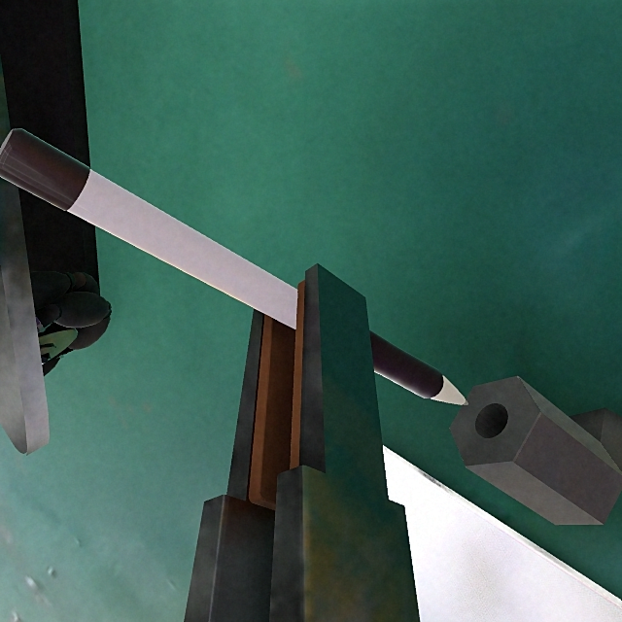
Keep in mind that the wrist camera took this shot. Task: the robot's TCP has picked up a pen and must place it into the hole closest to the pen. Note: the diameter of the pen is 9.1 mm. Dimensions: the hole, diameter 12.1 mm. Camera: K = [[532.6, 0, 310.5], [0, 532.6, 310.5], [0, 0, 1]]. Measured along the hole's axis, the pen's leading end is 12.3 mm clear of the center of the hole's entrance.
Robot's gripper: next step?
Tilt the pen's tail end 4.1° up in the image and 12.6° away from the camera, pivoting on its leading end. Then slide it straight in.
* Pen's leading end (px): [467, 404]
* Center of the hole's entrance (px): [491, 420]
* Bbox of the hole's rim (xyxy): [475, 403, 508, 438]
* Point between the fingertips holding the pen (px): [309, 304]
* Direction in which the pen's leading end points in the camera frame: [0.70, 0.39, 0.60]
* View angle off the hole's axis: 43.7°
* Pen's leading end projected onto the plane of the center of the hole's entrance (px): [491, 421]
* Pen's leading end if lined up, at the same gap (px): [467, 403]
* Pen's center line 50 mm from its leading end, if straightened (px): [352, 321]
